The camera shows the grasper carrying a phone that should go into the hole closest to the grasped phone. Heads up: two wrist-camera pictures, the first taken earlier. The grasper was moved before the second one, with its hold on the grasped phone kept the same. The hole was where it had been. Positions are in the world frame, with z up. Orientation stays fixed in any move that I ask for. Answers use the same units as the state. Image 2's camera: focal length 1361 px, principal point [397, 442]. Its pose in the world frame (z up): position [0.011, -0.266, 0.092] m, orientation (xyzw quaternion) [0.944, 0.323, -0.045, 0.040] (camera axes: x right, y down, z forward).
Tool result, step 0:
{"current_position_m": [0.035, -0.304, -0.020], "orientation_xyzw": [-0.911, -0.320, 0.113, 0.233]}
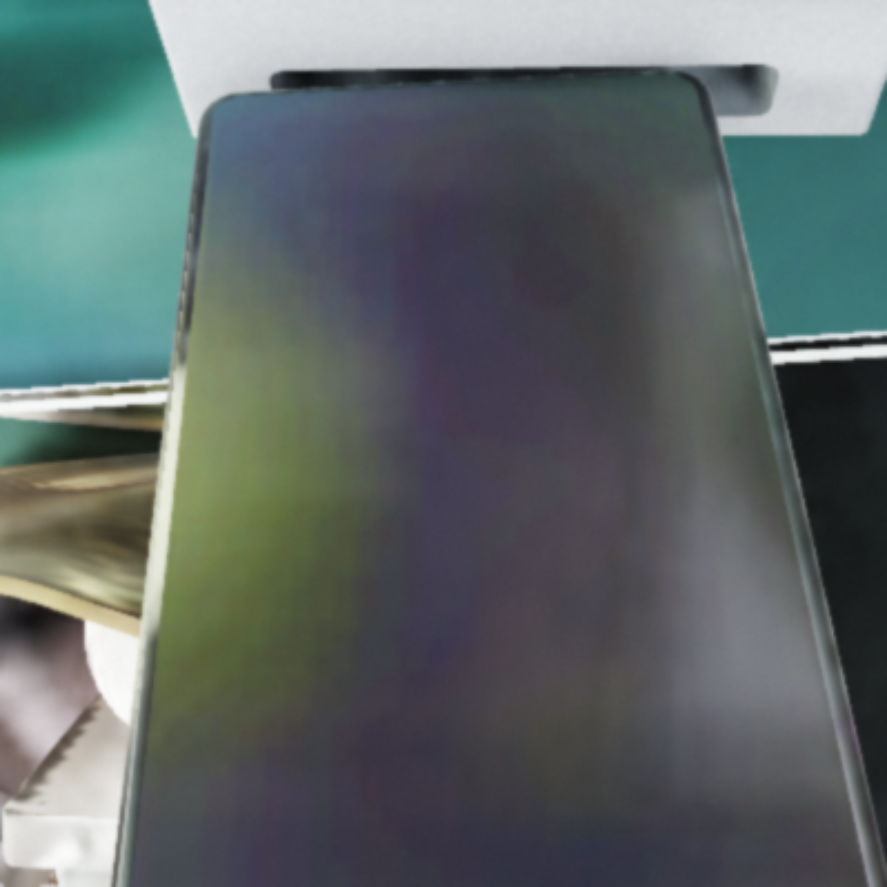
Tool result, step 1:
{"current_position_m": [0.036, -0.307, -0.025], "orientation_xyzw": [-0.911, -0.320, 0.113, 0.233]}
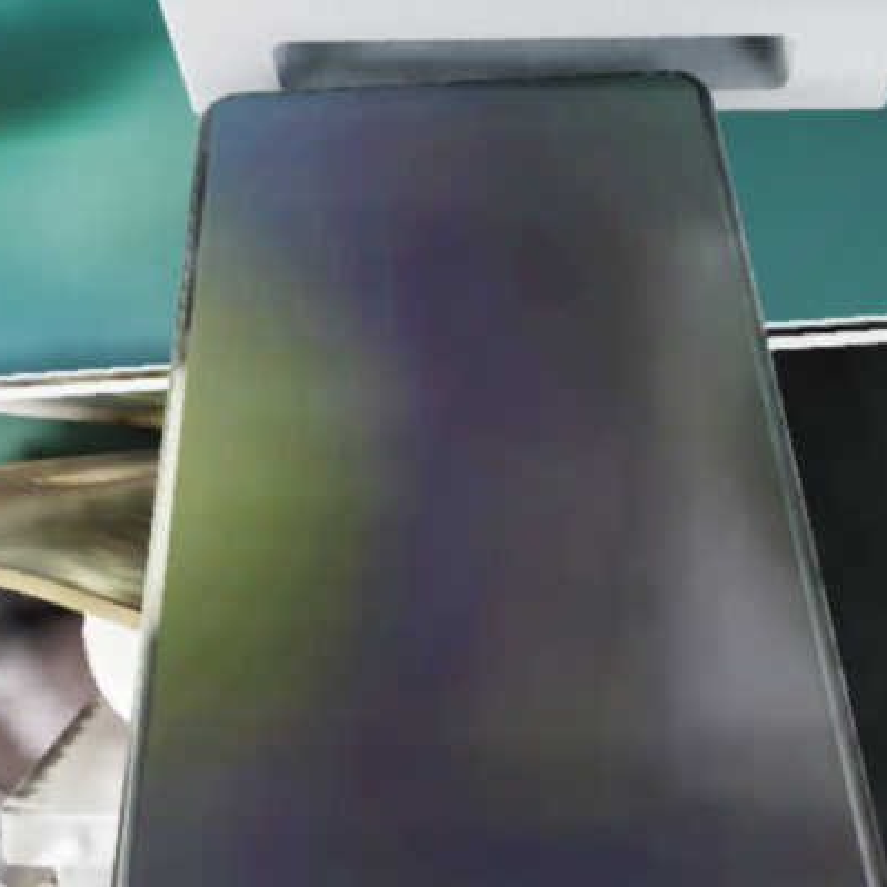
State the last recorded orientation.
[-0.911, -0.320, 0.113, 0.233]
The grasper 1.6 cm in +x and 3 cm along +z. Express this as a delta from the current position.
[0.016, 0.000, 0.030]
